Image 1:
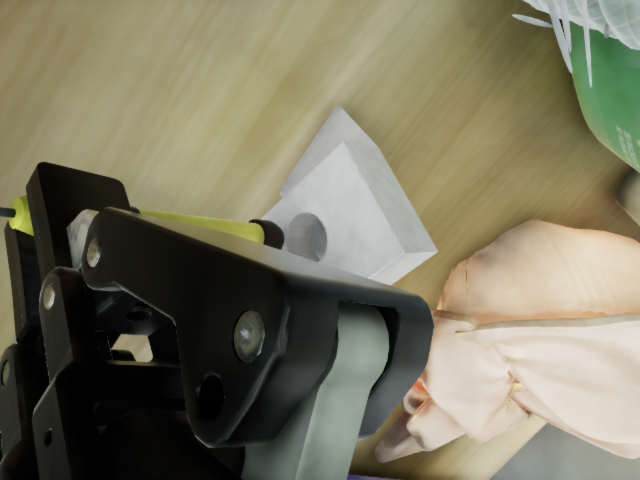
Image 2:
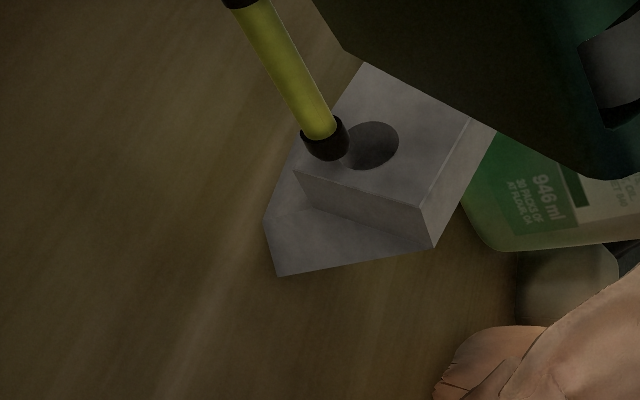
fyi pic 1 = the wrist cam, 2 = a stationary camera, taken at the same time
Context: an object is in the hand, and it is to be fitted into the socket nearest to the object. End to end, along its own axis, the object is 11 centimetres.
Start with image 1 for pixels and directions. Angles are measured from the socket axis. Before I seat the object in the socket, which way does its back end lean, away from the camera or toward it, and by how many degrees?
Toward the camera, by 2 degrees.

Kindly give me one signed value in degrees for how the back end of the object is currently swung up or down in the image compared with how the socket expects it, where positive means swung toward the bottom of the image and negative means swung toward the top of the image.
-7°

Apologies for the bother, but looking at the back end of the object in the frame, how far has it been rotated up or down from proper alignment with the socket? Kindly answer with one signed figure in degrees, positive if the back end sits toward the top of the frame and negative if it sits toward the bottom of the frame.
+7°

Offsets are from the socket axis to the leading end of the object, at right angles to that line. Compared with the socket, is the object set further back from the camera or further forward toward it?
Further back

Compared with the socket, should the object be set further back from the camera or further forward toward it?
Further forward

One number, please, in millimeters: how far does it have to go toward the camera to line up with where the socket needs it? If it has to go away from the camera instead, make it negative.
+9.7 mm
